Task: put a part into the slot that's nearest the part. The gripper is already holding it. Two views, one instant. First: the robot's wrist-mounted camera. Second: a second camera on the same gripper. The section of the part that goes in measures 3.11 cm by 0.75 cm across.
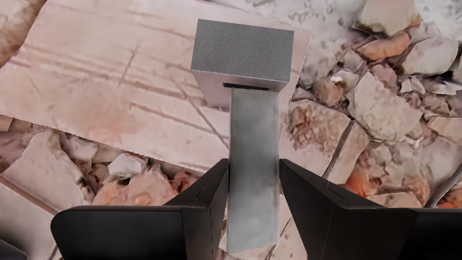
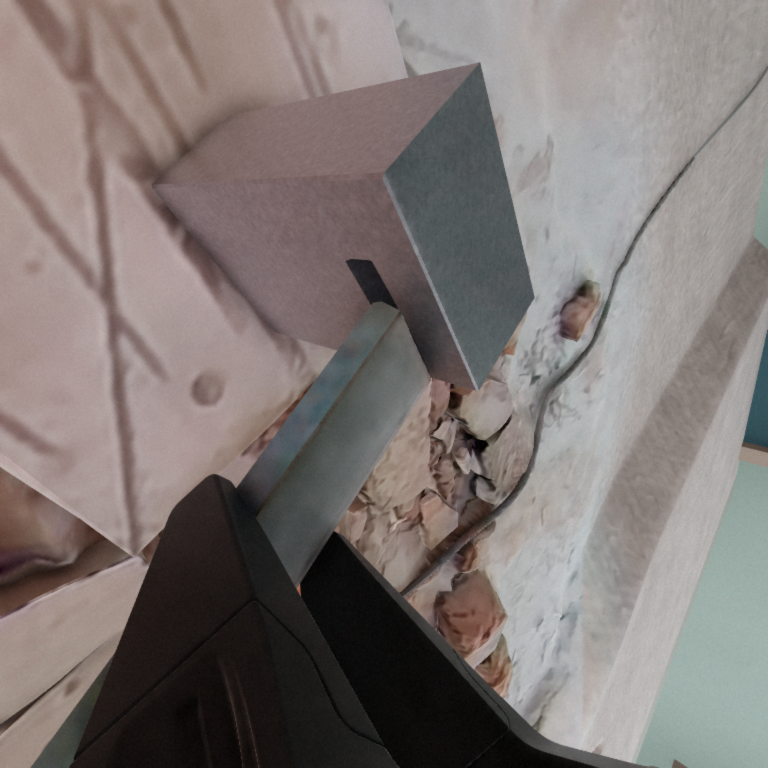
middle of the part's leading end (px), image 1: (254, 90)
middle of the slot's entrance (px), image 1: (246, 87)
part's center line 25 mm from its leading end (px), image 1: (253, 130)
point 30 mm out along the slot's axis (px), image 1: (241, 132)
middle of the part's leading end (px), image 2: (406, 342)
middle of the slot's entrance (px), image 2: (388, 314)
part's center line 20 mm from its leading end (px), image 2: (355, 417)
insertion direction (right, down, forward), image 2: [0.54, -0.77, 0.34]
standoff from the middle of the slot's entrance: 2.8 mm
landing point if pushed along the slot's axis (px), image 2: (413, 332)
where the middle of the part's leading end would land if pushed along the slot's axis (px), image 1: (254, 85)
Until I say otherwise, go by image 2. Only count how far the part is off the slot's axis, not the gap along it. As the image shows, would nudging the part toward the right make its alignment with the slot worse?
Yes
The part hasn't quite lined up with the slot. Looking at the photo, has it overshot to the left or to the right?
It has overshot to the right.
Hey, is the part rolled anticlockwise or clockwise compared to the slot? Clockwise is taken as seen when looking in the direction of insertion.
clockwise
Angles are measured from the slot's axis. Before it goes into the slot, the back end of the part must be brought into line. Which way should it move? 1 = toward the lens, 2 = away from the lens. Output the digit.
1
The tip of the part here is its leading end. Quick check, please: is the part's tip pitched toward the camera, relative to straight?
Yes
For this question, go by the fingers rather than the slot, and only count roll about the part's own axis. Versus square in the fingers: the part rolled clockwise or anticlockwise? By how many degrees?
15° clockwise
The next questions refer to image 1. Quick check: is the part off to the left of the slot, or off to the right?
It's off to the right.
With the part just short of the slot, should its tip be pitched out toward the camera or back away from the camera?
Back away from the camera
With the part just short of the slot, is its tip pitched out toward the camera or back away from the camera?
Out toward the camera
